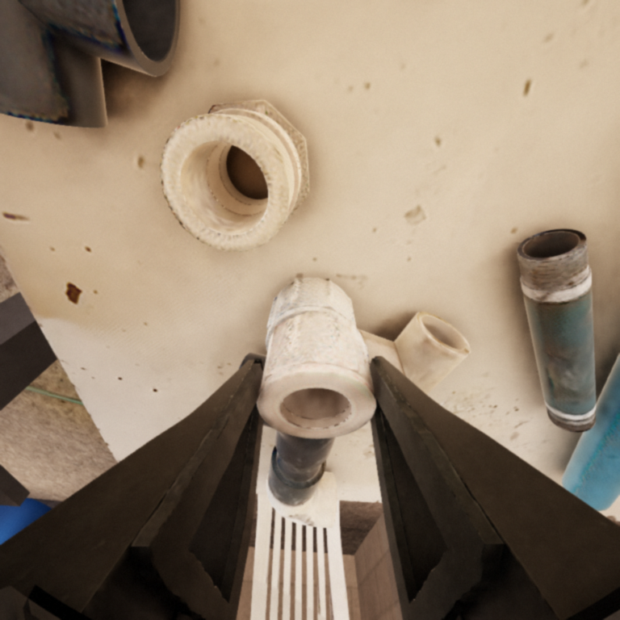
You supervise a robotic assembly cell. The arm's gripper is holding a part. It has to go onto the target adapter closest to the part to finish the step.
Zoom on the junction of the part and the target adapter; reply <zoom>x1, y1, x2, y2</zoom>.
<zoom>230, 260, 450, 480</zoom>
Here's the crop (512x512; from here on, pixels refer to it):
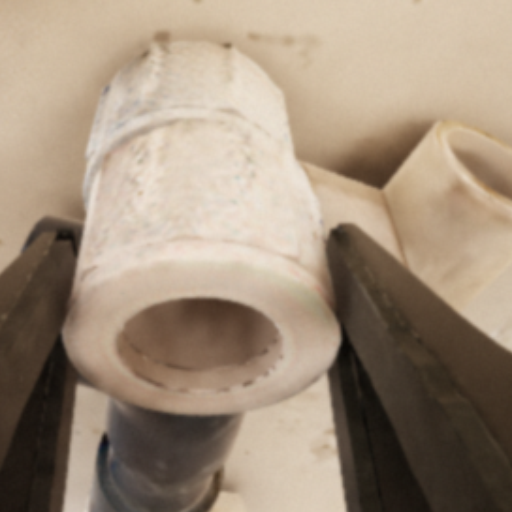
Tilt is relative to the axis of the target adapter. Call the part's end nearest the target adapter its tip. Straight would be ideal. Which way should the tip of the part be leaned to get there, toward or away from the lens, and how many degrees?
Away from the lens, 3°
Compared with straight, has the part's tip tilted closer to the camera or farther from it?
Closer to the camera.
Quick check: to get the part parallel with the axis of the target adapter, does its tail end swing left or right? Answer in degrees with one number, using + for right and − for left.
0
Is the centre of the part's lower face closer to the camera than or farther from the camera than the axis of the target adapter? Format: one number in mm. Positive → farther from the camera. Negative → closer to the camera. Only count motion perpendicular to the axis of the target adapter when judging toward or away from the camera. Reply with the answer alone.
-2
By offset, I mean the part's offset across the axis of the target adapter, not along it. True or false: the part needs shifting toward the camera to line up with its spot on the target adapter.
False
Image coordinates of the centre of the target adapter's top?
(189,205)
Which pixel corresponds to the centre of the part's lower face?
(201,207)
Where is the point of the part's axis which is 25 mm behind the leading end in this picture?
(200,336)
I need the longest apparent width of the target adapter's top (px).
214 px
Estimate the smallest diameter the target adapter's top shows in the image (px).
159 px
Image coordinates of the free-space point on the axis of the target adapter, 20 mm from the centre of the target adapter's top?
(186,294)
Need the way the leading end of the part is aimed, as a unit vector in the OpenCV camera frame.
[0.02, -0.61, 0.79]
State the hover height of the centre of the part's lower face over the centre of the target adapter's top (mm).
3 mm
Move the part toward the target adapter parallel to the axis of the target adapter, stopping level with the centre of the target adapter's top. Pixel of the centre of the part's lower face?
(201,195)
